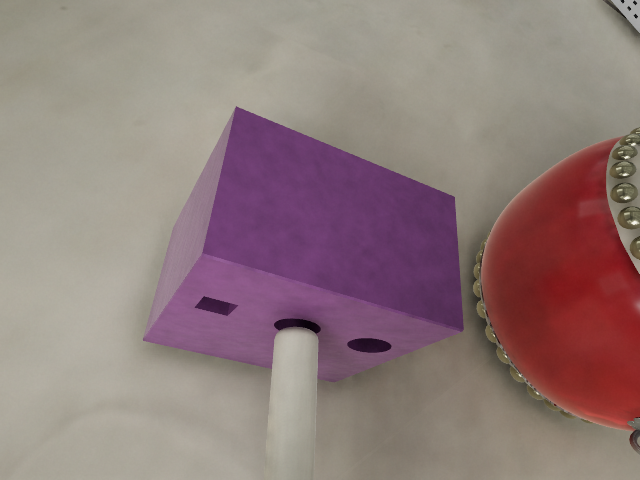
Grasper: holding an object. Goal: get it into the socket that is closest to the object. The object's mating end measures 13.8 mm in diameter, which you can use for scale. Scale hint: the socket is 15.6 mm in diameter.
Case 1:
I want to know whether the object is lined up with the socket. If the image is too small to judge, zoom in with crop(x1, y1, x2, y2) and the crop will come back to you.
crop(200, 220, 460, 480)
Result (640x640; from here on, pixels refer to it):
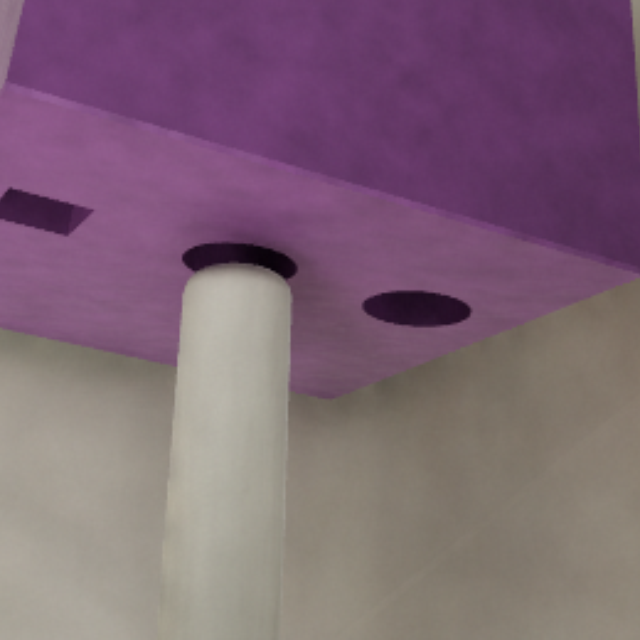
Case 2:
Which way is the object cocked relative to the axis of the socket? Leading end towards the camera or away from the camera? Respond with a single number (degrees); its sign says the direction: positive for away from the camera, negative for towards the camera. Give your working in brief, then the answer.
If it were straight, the object would be seen about 71° from end-on
It's seen about 70° from end-on
Its tail end leans 71 - 70 = 1° towards the camera, so its leading end points away from the camera
Final answer: 1
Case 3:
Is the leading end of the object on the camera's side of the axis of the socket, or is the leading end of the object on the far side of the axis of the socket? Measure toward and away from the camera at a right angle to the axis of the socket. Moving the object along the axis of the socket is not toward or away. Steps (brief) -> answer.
Leading end at [238, 275], socket at [239, 264]
Gap along the axis ≈ 4.3 mm
Pushed straight in, it lands at [242, 244]
Its miss has a component of 20.3 px towards the camera
Scale that way ≈ 2.68 px/mm
Offset = 20.3 / 2.68 = 7.6 mm
Final answer: Camera's side
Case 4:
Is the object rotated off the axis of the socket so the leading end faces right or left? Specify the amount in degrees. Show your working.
Leading end at [238, 275]
30 mm back along its center line: [225, 523]
If it were straight, that would be at [211, 523]
The difference has a component of 13.7 px right
At about 8.65 px/mm, that's 13.7 / 8.65 = 1.6 mm
Its tail end leans asin(1.6 / 30) = 3° that way, so its leading end points left
Final answer: Left, 3°
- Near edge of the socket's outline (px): [242, 243]
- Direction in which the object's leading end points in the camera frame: [0.03, -0.86, 0.51]
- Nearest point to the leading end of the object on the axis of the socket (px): [236, 295]
